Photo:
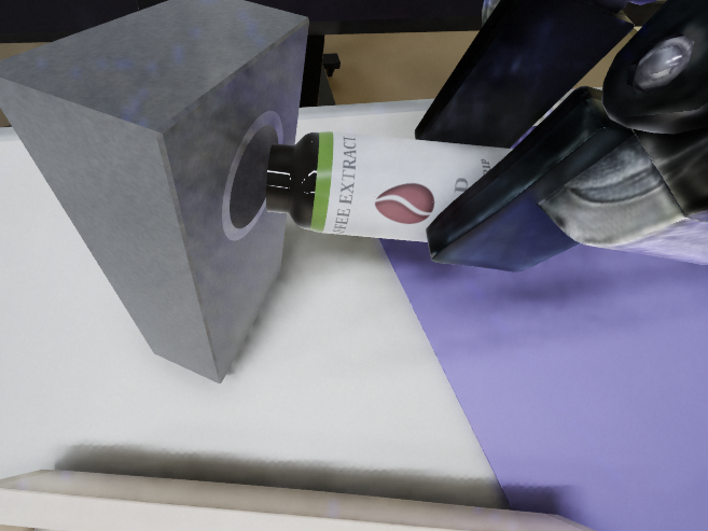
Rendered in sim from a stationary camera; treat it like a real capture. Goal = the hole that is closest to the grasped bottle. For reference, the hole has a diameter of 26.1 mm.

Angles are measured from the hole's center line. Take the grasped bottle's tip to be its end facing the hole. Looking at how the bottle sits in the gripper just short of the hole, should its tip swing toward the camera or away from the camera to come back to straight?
Its tip should swing 11° away from the camera.
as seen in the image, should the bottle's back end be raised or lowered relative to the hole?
it should be lowered.
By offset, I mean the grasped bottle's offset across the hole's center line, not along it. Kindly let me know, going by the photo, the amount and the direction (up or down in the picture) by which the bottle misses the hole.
Up, 1.2 mm
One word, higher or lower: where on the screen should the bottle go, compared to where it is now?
lower
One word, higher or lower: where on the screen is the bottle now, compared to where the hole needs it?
higher
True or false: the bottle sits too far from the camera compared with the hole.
False
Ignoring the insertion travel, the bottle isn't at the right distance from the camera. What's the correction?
Move it farther from the camera.
